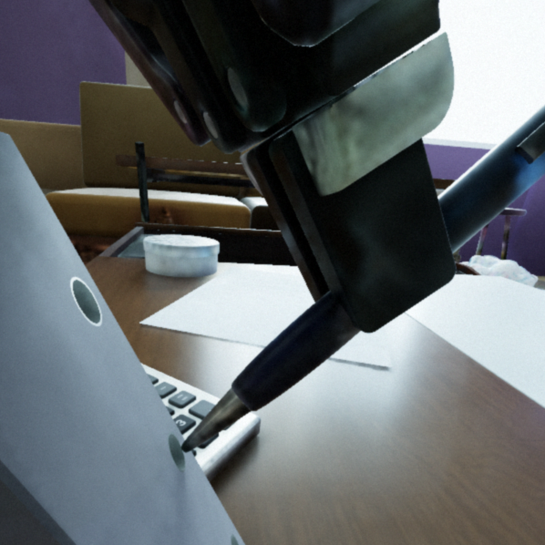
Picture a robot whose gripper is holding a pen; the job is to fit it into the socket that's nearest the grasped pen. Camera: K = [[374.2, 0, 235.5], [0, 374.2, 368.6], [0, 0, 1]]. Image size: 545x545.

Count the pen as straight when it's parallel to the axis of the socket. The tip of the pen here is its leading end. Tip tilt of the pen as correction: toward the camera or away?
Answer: As correction, the tip should be tilted 2° toward the camera.
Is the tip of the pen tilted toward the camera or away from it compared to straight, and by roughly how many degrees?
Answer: Away from the camera, 2°
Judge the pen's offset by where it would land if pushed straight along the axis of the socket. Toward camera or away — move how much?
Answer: 3 mm toward the camera.
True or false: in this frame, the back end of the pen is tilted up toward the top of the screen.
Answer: True
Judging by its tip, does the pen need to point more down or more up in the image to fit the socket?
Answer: up
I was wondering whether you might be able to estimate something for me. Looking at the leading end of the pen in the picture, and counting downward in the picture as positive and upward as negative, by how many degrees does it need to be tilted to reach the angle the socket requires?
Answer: -20°
